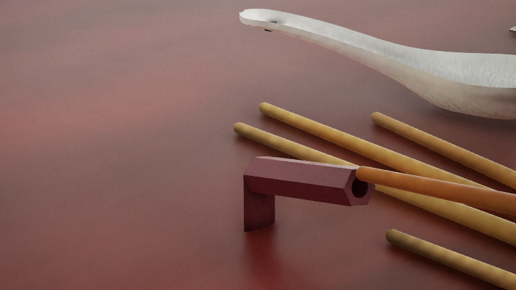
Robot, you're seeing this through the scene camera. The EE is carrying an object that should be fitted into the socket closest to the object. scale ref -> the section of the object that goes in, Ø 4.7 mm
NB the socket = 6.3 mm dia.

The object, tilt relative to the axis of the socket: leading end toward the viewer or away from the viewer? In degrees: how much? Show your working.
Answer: Leading end at (359, 172)
50 mm back along its center line: (476, 196)
If it were straight, that would be at (485, 188)
The difference has a component of 7.4 px toward the viewer
At about 2.64 px/mm, that's 7.4 / 2.64 = 2.8 mm
Its rear end leans asin(2.8 / 50) = 3° that way, so its leading end points away from the viewer
=> away, 3°

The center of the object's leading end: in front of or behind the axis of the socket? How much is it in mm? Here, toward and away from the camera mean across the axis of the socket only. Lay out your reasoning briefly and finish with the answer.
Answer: Leading end at (359, 172), socket at (359, 187)
Gap along the axis ≈ 2.1 mm
Pushed straight in, it lands at (354, 172)
Its miss has a component of 6.9 px toward the viewer
Scale that way ≈ 2.56 px/mm
Offset = 6.9 / 2.56 = 2.7 mm
=> in front, 2.7 mm

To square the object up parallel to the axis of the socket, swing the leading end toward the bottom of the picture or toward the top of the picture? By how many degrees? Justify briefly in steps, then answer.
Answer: Leading end at (359, 172)
50 mm back along its center line: (476, 196)
If it were straight, that would be at (485, 188)
The difference has a component of 9.6 px toward the bottom of the picture
At about 3.79 px/mm, that's 9.6 / 3.79 = 2.5 mm
Its rear end leans asin(2.5 / 50) = 3° that way, so its leading end points toward the top of the picture
=> down, 3°
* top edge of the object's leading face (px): (360, 165)
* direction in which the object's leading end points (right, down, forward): [-0.56, -0.11, 0.82]
